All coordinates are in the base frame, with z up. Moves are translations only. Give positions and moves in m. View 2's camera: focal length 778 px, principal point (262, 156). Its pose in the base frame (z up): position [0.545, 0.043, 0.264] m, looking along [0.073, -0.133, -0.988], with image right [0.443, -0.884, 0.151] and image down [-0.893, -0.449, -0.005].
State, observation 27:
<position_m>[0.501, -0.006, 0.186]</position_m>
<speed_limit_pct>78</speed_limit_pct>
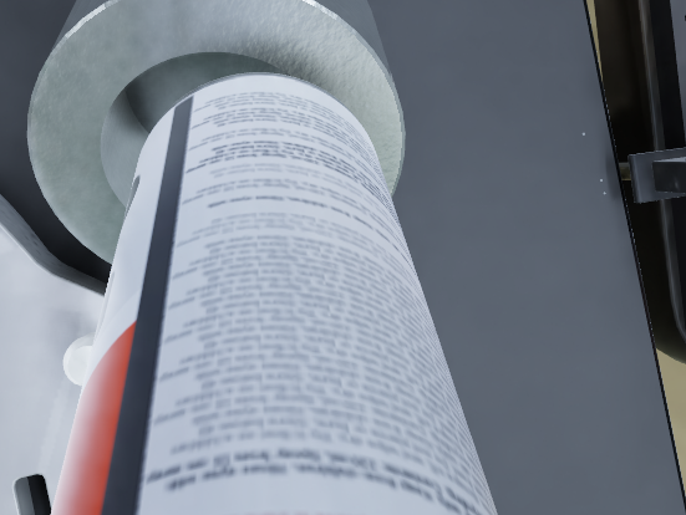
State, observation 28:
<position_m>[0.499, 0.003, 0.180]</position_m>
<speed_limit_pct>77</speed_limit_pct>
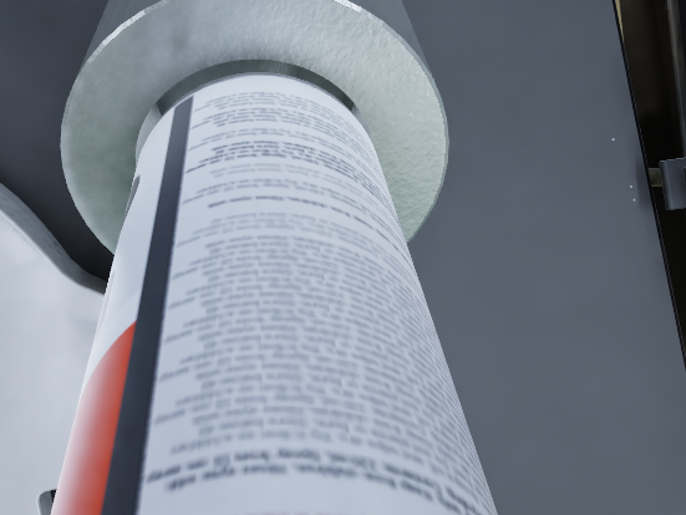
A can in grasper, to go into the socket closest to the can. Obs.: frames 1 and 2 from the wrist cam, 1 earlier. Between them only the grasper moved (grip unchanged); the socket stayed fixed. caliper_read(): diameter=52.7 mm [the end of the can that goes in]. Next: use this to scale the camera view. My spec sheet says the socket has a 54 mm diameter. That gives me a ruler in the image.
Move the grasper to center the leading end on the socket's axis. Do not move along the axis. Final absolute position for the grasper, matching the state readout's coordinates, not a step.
[0.498, 0.003, 0.180]
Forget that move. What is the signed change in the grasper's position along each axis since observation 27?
[-0.002, 0.009, -0.006]
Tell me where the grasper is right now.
[0.499, 0.003, 0.180]
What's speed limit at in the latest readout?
77%
